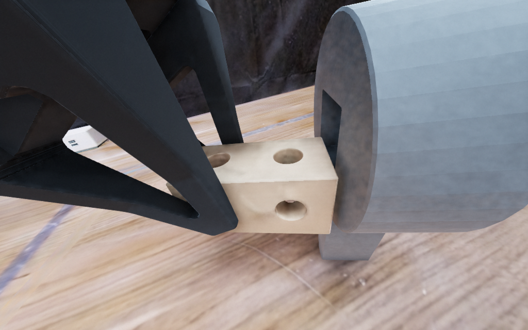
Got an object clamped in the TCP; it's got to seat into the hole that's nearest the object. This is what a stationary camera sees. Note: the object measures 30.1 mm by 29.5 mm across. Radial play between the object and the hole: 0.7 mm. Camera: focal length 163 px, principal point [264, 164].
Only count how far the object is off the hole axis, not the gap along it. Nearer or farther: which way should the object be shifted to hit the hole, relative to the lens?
Farther
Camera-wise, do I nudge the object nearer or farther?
farther
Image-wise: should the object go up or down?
Up
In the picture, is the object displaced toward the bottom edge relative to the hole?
Yes
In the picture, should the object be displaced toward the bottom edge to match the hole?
No
